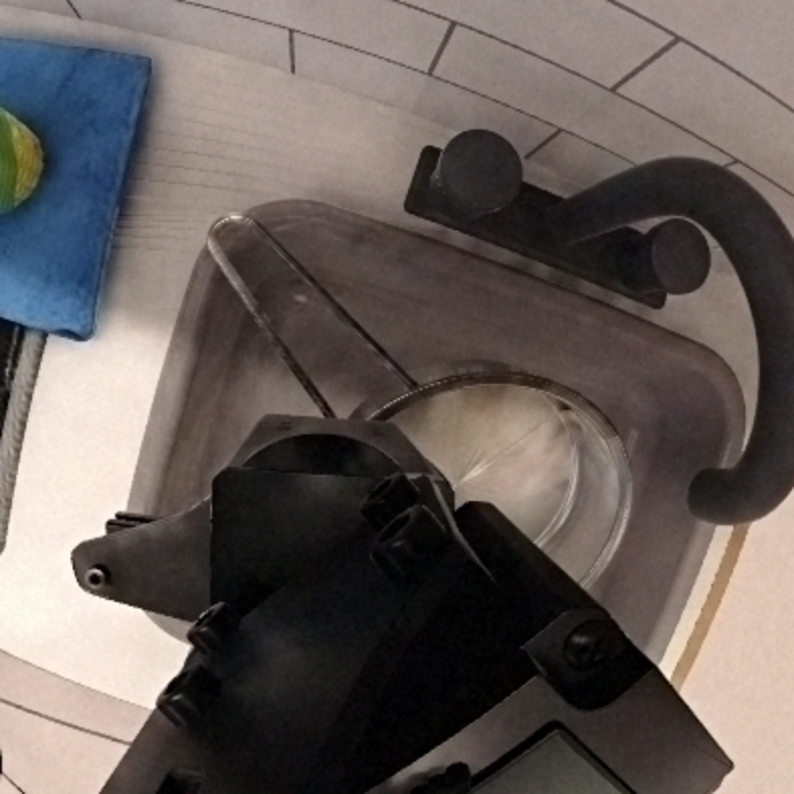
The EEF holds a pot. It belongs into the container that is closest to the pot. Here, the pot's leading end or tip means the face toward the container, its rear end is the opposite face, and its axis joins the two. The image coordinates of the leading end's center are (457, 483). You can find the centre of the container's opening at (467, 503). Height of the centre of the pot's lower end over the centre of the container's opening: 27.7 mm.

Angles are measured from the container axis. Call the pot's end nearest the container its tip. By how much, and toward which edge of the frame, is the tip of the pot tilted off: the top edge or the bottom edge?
16.5° toward the top edge
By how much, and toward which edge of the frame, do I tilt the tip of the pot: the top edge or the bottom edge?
16.5° toward the bottom edge
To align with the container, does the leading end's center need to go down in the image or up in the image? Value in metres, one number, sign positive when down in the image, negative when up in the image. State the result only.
+0.015
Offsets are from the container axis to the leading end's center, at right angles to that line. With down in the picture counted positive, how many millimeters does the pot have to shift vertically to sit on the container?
15 mm
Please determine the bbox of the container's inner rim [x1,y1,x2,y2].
[126, 197, 748, 707]
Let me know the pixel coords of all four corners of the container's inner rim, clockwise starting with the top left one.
(243, 197), (748, 384), (626, 707), (126, 607)
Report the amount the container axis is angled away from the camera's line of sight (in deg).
22.1°
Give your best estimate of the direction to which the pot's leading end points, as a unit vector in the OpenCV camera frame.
[-0.13, -0.30, 0.95]
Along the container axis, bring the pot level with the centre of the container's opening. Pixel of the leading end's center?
(439, 465)
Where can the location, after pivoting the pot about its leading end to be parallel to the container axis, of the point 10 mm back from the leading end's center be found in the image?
(464, 491)
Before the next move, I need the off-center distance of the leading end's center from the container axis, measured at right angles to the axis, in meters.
0.019 m
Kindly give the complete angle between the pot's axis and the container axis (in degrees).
16.5°
